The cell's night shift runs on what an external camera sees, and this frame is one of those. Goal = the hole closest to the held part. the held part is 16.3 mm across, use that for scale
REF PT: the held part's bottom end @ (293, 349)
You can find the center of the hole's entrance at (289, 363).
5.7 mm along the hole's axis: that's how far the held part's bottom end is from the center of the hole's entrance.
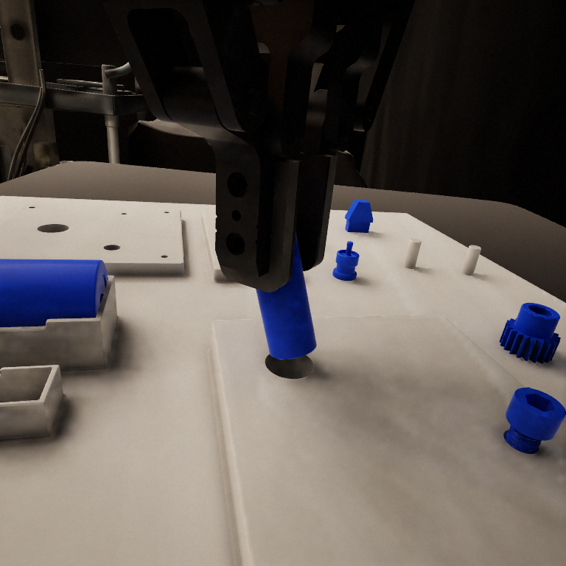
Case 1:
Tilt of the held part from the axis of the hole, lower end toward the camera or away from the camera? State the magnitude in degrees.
Toward, 10°
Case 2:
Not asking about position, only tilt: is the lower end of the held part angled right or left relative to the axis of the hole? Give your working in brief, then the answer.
Lower end at (293, 349)
20 mm back along its center line: (282, 293)
If it were straight, that would be at (300, 297)
The difference has a component of 18.8 px left
At about 3.08 px/mm, that's 18.8 / 3.08 = 6.1 mm
Its rear end leans asin(6.1 / 20) = 18° that way, so its lower end points right
So: Right
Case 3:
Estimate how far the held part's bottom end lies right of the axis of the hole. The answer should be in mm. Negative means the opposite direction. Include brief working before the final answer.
Lower end at (293, 349), hole at (289, 363)
Gap along the axis ≈ 5.7 mm
Pushed straight in, it lands at (291, 363)
Its miss has a component of 1.7 px right
Scale that way ≈ 2.9 px/mm
Offset = 1.7 / 2.9 = 0.6 mm
So: 0.6
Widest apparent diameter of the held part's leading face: 48 px
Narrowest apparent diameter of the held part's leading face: 18 px
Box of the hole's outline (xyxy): [265, 349, 313, 378]
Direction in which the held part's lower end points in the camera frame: [0.19, 0.96, 0.22]
